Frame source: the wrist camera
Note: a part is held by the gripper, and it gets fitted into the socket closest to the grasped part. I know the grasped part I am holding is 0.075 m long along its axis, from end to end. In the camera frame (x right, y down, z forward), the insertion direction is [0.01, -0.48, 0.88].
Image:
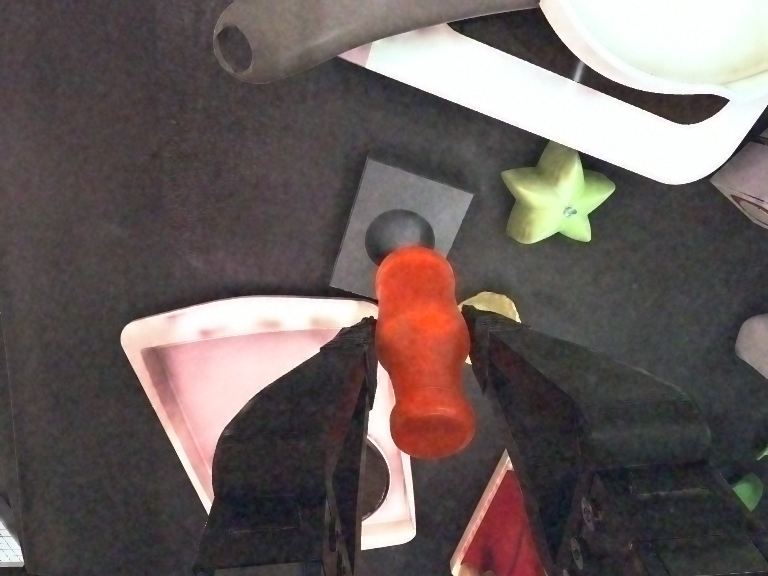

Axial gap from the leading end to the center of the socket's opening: 30 mm
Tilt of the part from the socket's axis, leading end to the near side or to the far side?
Near side
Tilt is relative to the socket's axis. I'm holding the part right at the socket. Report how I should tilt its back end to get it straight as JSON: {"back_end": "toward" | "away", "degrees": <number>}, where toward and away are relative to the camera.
{"back_end": "toward", "degrees": 3.8}
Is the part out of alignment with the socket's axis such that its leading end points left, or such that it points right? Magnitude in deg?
Left, 0.6 degrees
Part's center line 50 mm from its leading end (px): (426, 365)
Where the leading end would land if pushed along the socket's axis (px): (410, 248)
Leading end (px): (414, 278)
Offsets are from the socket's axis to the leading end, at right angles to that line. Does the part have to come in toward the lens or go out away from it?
in
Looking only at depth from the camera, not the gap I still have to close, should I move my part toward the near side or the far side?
Toward the near side.
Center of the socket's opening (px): (399, 242)
